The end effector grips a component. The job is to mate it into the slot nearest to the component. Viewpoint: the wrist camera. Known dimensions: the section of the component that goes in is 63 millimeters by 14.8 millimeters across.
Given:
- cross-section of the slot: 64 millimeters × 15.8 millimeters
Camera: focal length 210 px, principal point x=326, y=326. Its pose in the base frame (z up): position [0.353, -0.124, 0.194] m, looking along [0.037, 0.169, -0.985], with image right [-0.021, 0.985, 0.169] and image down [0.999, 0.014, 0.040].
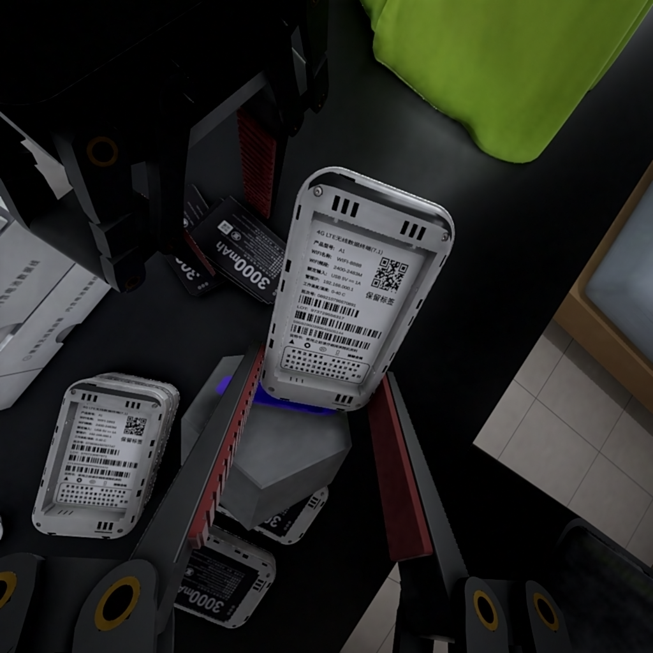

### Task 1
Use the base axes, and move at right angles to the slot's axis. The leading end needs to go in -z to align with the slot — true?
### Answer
yes
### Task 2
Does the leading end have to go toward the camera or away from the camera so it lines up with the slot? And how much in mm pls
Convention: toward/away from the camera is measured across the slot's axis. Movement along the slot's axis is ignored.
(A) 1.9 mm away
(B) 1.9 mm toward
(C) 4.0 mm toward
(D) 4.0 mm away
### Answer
D
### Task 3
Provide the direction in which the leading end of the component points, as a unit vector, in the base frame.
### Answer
[0.88, -0.20, -0.44]
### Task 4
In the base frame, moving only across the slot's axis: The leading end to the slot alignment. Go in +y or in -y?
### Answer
-y
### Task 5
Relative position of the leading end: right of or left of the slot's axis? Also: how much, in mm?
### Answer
19.0 mm right
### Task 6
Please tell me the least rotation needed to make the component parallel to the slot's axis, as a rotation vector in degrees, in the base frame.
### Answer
[0, 0, 0]
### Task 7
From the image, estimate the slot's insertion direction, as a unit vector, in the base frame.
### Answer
[0.88, -0.21, -0.43]
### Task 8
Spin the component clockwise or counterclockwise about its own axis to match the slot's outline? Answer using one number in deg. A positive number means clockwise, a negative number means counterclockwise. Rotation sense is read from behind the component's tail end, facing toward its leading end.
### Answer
0
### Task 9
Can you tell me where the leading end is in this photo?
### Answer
x=312, y=400
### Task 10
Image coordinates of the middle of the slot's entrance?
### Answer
x=280, y=395
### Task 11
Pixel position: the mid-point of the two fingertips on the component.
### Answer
x=321, y=366
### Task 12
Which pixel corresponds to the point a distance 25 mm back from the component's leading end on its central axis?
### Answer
x=324, y=367
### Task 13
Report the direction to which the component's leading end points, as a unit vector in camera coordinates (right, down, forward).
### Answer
[-0.29, 0.86, 0.43]
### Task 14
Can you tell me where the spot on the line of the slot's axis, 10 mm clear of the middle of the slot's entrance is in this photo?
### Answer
x=283, y=383
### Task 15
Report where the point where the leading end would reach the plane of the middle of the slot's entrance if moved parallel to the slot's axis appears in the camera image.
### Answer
x=308, y=409
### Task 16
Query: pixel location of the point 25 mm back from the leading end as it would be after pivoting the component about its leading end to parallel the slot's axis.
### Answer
x=324, y=367
